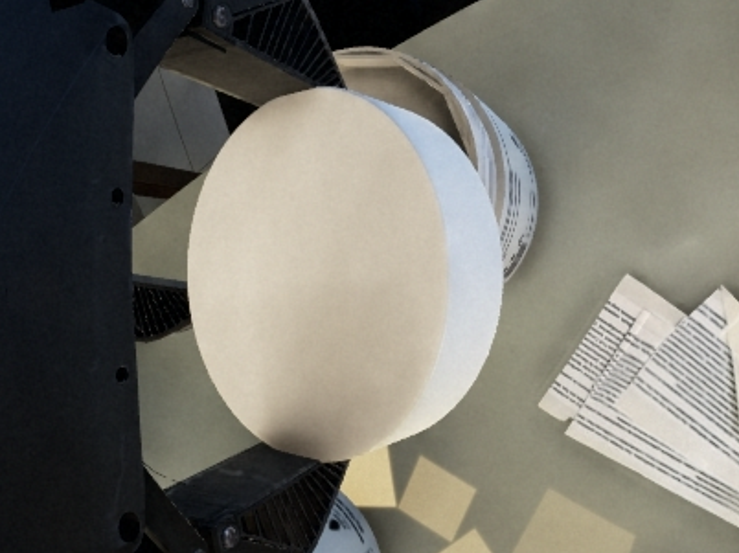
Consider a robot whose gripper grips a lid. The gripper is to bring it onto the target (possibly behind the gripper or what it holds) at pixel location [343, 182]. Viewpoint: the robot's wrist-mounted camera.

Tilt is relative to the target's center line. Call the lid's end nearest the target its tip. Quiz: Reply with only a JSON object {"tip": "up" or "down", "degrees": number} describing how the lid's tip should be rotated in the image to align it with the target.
{"tip": "down", "degrees": 2}
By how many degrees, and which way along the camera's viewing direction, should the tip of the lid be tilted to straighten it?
13° away from the camera
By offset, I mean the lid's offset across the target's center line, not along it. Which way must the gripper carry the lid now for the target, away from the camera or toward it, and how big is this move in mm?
Away from the camera, 17.4 mm.
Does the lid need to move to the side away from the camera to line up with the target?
Yes
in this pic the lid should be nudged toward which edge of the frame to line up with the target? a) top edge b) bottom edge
a
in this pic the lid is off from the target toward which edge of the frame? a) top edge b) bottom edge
b
